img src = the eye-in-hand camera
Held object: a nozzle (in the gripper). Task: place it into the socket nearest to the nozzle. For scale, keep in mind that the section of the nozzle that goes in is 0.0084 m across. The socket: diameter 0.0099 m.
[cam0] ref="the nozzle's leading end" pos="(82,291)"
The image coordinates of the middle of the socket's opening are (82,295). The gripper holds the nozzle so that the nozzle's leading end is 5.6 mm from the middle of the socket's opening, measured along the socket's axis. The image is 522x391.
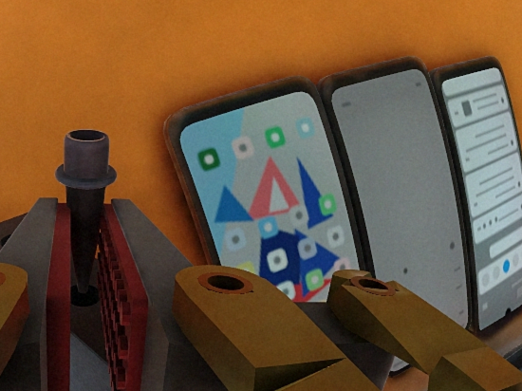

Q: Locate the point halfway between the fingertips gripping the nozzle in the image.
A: (83,248)
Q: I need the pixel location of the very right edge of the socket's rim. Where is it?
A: (100,295)
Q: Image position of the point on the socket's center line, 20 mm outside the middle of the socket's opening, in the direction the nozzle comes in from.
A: (84,232)
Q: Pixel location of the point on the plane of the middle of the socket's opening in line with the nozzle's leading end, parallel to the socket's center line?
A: (82,308)
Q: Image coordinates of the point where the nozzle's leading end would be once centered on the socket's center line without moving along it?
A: (83,278)
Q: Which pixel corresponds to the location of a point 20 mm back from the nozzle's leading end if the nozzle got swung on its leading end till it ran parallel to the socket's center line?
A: (84,224)
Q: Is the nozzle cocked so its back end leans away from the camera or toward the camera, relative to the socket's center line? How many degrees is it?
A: Away, 1 degree
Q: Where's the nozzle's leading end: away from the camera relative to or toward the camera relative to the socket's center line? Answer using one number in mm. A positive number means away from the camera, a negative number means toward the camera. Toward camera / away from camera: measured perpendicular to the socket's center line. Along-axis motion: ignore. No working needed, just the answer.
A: -5.5
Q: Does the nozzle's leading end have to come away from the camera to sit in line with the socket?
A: Yes
